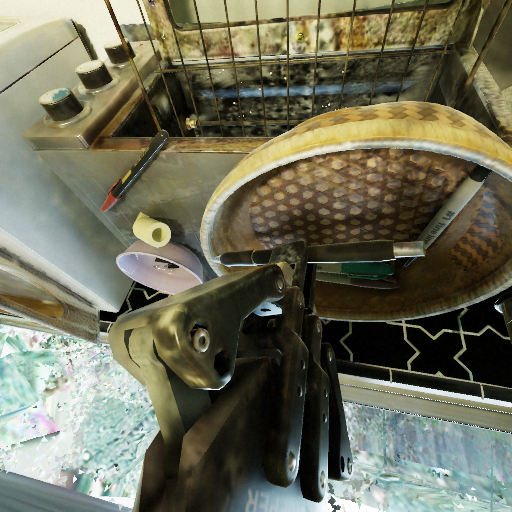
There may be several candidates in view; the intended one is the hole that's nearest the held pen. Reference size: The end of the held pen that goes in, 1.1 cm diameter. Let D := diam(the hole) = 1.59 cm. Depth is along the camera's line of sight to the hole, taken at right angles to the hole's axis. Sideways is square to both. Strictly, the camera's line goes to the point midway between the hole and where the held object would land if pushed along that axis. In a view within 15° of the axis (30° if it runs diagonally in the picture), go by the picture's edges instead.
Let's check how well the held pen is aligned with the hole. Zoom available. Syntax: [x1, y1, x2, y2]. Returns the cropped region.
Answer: [120, 190, 250, 320]
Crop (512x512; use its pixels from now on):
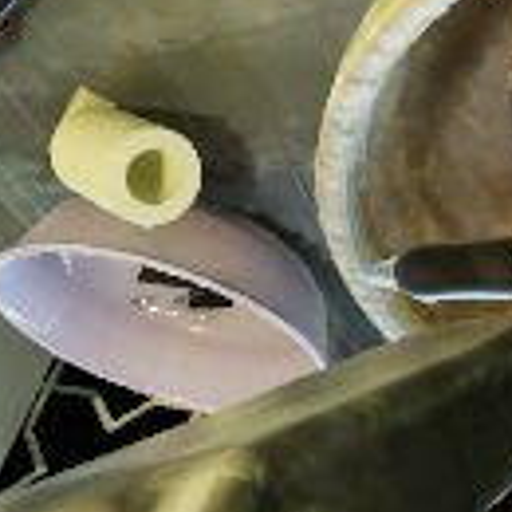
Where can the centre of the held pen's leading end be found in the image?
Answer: (361, 275)
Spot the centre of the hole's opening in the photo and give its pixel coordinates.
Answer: (154, 177)
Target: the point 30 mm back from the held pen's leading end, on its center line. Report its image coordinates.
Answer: (465, 269)
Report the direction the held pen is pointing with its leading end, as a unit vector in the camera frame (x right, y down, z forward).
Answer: [-0.76, 0.04, 0.65]
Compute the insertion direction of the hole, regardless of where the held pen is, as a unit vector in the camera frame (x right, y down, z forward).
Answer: [-0.69, -0.25, 0.68]
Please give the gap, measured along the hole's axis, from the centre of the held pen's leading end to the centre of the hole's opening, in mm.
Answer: 99.9 mm
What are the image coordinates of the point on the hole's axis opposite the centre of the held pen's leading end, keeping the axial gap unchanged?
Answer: (362, 273)
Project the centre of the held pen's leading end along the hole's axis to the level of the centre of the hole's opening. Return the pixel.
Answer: (153, 178)
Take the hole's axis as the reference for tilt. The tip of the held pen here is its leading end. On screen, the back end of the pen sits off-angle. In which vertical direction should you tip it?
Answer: Down
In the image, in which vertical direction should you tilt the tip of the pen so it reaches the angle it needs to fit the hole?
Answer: Up
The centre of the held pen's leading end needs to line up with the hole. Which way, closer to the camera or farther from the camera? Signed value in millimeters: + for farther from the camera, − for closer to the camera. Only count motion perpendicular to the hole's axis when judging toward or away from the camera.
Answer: 0.2
